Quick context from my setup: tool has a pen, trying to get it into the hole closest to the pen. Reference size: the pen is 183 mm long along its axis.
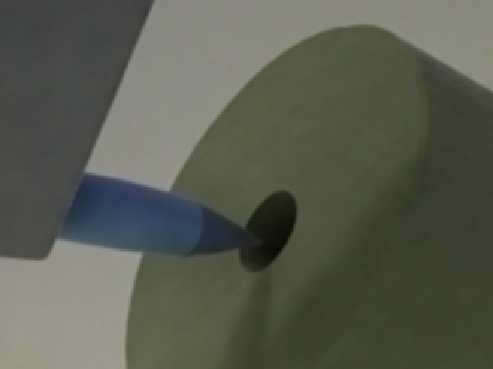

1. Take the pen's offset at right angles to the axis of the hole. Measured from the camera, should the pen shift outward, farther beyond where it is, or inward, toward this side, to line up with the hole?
Outward

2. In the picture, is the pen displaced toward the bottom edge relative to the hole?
Yes

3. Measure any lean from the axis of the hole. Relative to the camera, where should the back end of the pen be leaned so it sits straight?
Away from the camera

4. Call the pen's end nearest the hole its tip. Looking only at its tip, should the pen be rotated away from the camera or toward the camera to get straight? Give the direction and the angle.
Toward the camera, 9°

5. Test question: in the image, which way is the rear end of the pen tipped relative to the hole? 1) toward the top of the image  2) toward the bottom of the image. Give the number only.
2
